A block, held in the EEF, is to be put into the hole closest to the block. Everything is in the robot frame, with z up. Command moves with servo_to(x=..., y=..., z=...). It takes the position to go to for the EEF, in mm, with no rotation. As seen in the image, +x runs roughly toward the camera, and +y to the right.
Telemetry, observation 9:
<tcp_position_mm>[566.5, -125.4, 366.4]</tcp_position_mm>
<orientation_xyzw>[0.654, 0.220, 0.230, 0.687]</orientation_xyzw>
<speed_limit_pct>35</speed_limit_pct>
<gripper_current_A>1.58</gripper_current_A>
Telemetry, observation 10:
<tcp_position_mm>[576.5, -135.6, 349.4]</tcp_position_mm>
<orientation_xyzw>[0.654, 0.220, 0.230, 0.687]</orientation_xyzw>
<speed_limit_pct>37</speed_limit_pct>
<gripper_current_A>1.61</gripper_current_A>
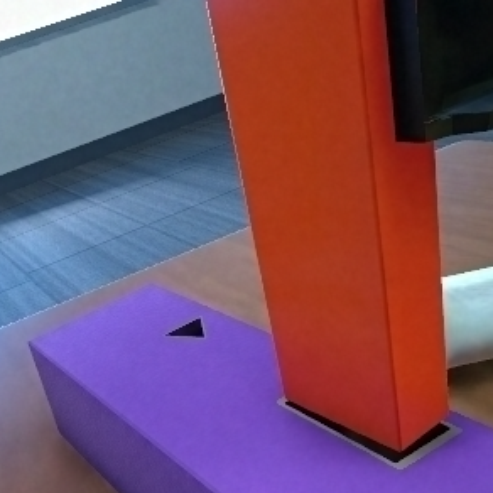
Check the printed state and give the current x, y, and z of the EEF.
[576.5, -135.6, 349.4]
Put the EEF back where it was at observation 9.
servo_to(x=566.5, y=-125.4, z=366.4)
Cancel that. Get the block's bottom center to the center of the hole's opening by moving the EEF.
servo_to(x=576.5, y=-135.7, z=347.6)
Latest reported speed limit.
37%
